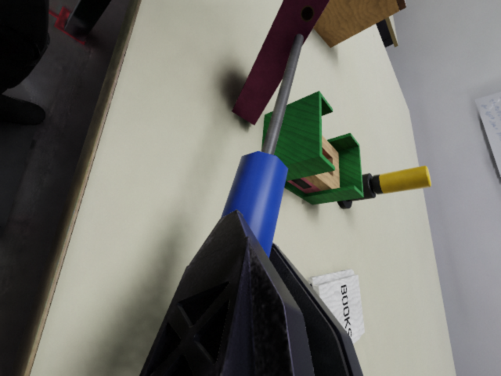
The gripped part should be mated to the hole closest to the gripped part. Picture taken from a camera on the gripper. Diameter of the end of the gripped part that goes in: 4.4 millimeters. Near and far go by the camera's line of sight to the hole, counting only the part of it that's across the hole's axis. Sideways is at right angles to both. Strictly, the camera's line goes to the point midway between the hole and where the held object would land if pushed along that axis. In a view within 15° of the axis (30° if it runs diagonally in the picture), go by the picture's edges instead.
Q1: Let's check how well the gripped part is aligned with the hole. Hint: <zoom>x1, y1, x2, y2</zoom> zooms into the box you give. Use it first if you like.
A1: <zoom>260, 0, 360, 100</zoom>
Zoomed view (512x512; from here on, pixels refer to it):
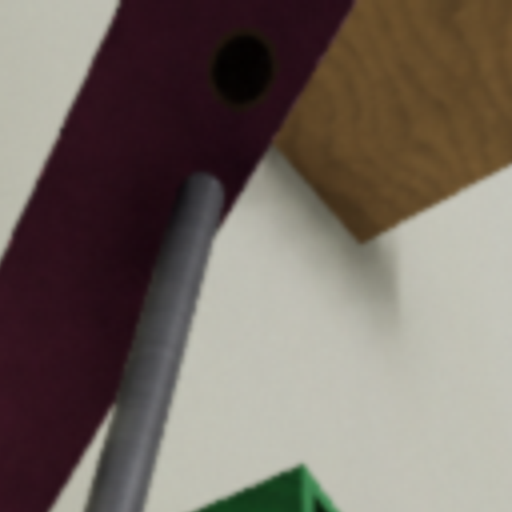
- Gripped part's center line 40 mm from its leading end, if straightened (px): x=89, y=384
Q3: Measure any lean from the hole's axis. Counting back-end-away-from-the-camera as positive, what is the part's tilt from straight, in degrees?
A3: 6 degrees
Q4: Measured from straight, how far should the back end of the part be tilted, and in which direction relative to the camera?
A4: 6°, toward the camera
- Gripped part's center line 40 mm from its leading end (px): x=126, y=465
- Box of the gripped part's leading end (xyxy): [180, 164, 225, 210]
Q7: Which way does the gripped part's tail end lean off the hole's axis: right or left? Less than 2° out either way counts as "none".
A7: Right
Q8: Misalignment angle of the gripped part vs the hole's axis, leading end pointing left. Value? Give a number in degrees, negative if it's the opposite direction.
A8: +8
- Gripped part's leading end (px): x=202, y=187
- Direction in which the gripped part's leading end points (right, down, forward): [0.24, -0.83, 0.49]
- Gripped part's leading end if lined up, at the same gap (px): x=238, y=75
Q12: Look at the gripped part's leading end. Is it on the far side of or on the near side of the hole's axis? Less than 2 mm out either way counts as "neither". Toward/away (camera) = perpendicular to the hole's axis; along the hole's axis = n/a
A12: Far side
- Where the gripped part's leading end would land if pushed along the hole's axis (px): x=206, y=181
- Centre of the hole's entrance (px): x=242, y=69
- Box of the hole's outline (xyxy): [213, 35, 271, 103]
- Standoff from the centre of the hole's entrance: 1.5 mm
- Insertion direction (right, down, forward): [0.33, -0.73, 0.60]
